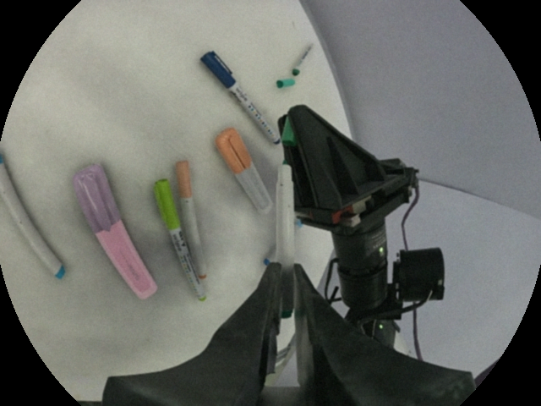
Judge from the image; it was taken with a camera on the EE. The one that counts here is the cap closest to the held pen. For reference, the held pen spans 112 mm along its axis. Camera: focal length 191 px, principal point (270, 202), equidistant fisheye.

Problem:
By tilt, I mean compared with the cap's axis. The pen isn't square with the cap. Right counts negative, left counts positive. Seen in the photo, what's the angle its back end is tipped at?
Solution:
-13°

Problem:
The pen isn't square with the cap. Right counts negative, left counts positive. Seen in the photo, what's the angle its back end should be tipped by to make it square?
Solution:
13°

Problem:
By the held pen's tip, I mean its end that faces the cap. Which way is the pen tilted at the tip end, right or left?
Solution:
Left

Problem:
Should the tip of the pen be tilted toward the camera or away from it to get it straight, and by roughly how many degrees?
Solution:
Toward the camera, 14°
